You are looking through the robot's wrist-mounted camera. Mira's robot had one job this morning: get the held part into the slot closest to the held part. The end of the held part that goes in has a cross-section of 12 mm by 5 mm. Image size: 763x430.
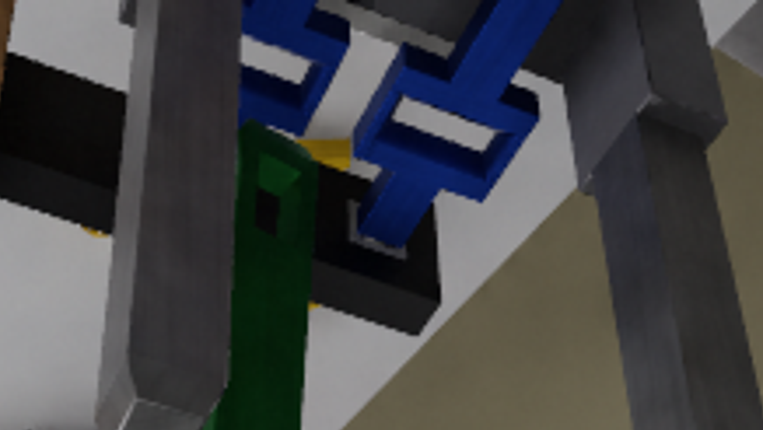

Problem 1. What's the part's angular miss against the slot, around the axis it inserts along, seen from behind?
10 degrees clockwise

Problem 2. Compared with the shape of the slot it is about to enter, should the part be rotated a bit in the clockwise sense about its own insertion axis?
No

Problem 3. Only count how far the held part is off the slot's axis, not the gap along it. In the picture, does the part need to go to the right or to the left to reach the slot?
It needs to go to the left.

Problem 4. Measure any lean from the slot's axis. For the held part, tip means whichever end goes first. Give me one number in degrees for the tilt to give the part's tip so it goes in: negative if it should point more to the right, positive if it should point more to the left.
+3°

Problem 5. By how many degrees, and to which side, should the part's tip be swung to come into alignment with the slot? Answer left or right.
3 degrees, left

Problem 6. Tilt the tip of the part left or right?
Left

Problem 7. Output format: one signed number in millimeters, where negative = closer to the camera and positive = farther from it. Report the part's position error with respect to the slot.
-1.9

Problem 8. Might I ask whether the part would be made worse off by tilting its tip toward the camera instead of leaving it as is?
Yes
